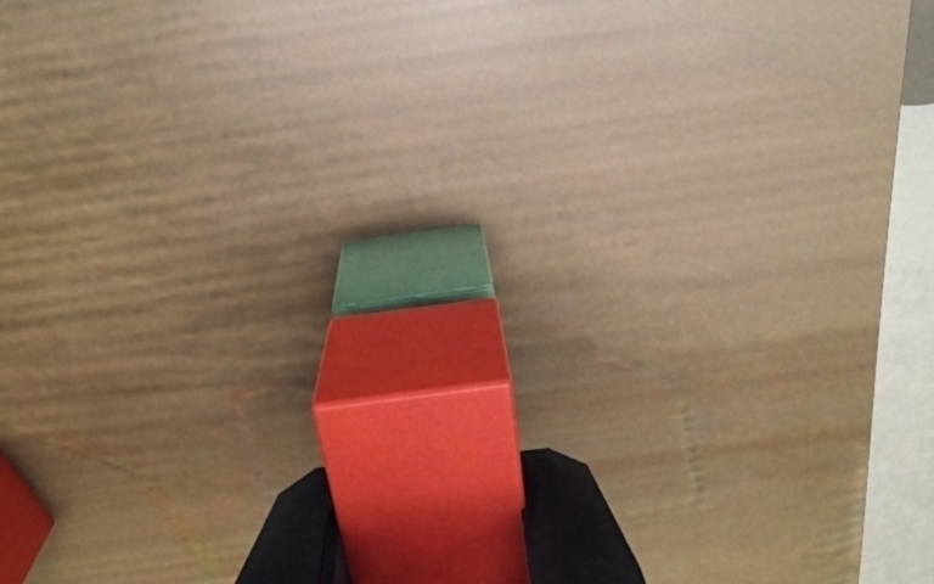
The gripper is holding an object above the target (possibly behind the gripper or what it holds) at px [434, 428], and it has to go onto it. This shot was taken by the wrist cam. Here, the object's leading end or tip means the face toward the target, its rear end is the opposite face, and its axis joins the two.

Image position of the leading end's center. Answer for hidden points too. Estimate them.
[435, 445]
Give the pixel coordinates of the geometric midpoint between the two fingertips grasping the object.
[438, 509]
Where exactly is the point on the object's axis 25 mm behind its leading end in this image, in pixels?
[437, 532]
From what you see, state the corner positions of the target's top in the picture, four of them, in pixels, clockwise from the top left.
[328, 306], [495, 283], [525, 532], [383, 551]
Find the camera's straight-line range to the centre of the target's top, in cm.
17.4 cm
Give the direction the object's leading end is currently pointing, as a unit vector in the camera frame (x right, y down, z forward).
[-0.05, -0.42, 0.91]
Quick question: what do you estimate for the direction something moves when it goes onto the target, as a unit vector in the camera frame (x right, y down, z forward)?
[-0.06, -0.45, 0.89]
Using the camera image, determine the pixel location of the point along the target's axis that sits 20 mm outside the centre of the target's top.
[437, 494]
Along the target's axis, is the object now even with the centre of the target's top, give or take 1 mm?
no
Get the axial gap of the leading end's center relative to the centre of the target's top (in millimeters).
5.7 mm
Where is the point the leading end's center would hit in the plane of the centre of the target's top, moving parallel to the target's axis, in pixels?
[434, 428]
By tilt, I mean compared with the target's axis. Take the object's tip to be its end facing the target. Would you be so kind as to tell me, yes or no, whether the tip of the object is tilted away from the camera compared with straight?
Yes
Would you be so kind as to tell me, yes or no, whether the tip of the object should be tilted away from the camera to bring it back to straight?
No
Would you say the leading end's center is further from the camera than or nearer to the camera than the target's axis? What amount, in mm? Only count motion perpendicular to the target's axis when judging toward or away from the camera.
0.0 mm
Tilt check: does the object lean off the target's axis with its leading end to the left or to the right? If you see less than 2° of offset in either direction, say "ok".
ok
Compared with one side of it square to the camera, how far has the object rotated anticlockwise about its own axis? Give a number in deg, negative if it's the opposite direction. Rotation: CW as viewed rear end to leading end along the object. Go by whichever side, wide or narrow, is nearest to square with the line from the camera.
7
